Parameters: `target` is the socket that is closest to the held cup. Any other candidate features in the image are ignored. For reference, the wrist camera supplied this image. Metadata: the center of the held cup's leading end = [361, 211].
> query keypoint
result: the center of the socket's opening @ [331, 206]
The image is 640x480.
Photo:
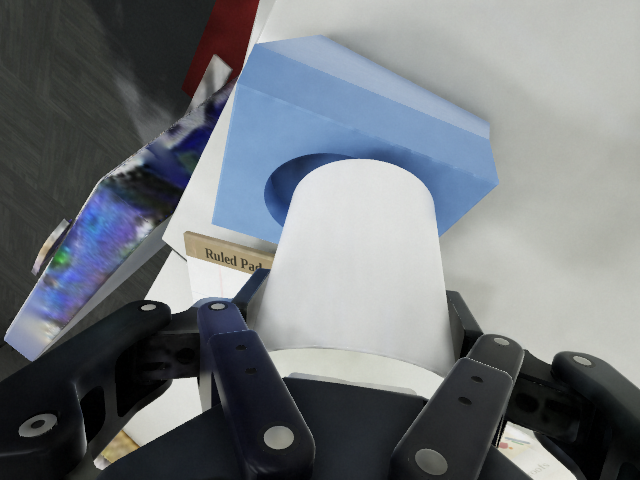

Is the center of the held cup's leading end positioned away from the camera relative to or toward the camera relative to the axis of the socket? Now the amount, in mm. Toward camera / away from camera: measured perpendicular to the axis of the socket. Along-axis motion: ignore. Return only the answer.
toward, 10.2 mm

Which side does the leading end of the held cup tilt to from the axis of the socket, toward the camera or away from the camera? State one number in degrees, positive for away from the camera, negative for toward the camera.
0.1

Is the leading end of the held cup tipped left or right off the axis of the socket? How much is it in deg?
right, 0.6°
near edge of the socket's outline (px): [334, 153]
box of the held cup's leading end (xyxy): [292, 157, 434, 251]
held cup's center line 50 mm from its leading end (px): [352, 308]
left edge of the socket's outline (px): [264, 199]
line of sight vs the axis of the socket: 48.7°
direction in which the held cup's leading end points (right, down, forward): [0.13, -0.80, 0.59]
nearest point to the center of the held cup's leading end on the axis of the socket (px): [329, 222]
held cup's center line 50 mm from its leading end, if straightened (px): [354, 308]
